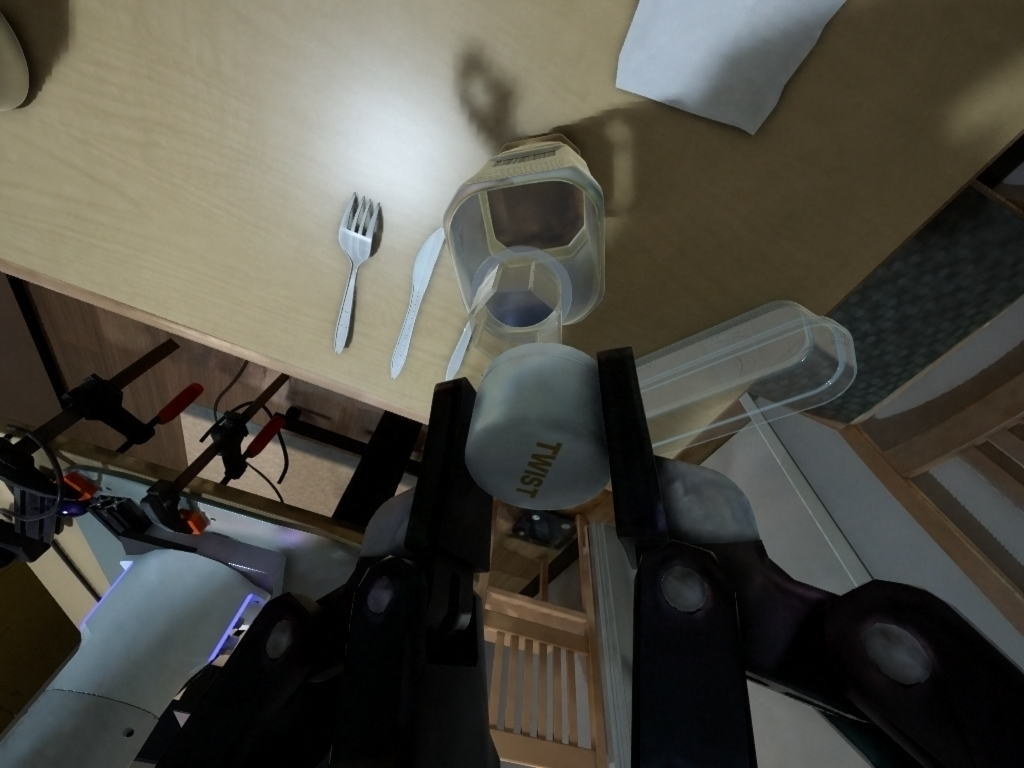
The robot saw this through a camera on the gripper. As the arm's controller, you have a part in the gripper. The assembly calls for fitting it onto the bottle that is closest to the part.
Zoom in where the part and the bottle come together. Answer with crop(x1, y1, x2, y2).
crop(390, 240, 650, 500)
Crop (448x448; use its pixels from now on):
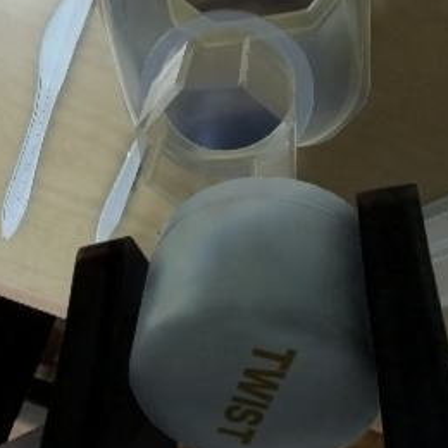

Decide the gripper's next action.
Tilt the part's tail end 3° to the right and 3° nearer to the camera, pivoting on its leading end. Shift the part 8.5 mm to the left and 6.6 mm nearer to the camera. Then push it straight on.

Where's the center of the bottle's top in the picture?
x=216, y=155

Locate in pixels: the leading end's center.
x=264, y=271

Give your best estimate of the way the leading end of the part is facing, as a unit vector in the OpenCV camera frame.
[0.13, -0.64, 0.75]

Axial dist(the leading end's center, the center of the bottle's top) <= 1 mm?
No

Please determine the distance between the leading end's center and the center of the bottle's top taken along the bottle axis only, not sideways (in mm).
19.8 mm

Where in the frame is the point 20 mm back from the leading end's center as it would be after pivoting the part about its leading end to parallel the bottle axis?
x=262, y=381

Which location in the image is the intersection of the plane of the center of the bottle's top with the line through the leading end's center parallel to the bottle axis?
x=266, y=195
